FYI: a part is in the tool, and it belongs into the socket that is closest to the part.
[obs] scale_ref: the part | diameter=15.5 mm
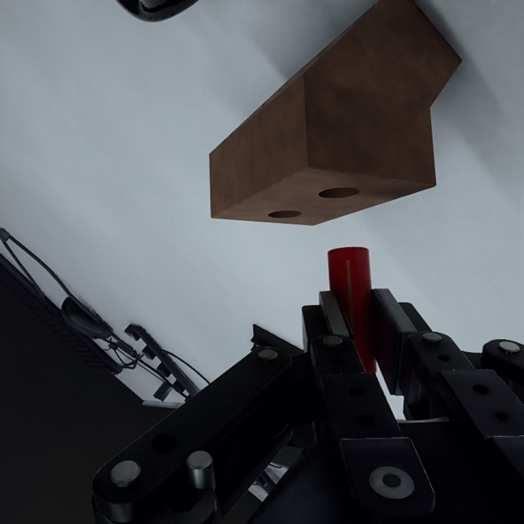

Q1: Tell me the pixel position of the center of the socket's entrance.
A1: [338, 193]

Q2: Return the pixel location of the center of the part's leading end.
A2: [347, 250]

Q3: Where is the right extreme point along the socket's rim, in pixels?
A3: [359, 191]

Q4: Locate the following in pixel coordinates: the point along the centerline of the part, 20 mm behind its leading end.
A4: [351, 303]

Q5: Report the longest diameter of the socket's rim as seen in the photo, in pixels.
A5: 41 px

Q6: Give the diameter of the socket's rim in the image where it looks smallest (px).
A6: 10 px

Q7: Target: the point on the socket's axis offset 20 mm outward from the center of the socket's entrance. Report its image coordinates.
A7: [341, 241]

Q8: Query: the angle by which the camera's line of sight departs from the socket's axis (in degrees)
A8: 75°

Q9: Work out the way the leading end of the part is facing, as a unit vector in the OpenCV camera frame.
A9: [-0.03, -0.98, 0.17]

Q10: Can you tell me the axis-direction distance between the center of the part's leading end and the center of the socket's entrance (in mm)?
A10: 25.2 mm

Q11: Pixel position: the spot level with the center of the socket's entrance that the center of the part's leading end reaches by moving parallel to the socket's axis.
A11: [344, 185]

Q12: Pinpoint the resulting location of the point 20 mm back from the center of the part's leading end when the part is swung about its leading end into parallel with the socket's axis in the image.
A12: [351, 303]

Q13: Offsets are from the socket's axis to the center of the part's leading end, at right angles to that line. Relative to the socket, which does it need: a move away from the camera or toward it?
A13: away

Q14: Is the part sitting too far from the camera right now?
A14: No

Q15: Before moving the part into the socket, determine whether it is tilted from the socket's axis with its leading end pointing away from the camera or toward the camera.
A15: away

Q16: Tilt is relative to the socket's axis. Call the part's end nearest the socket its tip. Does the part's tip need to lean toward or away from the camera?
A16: It needs to lean toward the camera.
